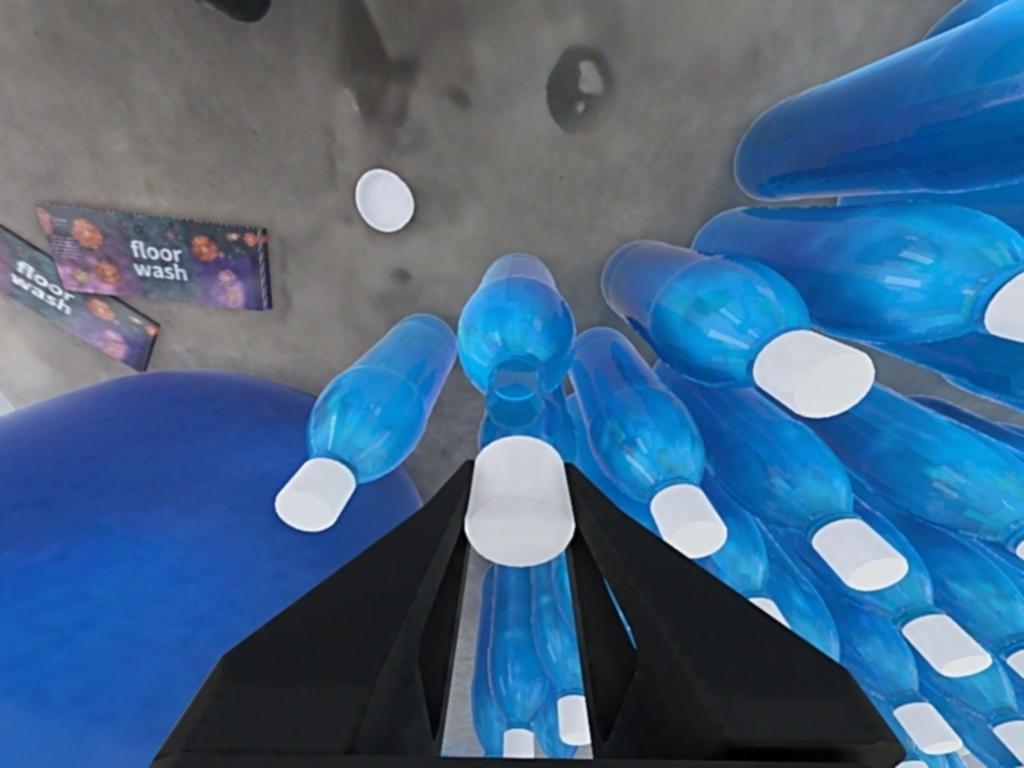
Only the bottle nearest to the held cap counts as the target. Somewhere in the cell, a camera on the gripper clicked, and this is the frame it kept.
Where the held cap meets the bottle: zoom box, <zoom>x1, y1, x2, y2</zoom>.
<zoom>370, 310, 630, 570</zoom>
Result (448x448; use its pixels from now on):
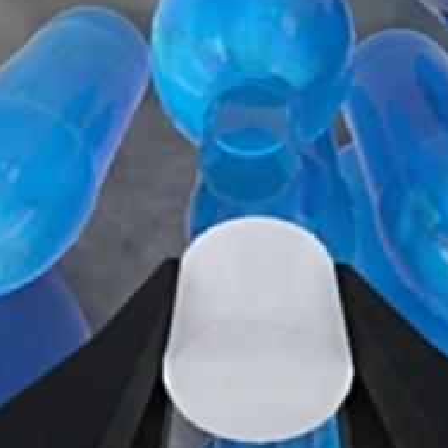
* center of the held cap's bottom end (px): (256, 280)
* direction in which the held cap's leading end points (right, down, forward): [0.01, -0.46, 0.89]
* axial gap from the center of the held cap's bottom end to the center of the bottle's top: 34.1 mm
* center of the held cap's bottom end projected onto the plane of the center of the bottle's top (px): (256, 185)
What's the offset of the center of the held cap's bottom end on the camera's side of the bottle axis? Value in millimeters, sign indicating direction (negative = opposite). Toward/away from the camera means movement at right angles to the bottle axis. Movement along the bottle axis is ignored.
-5.6
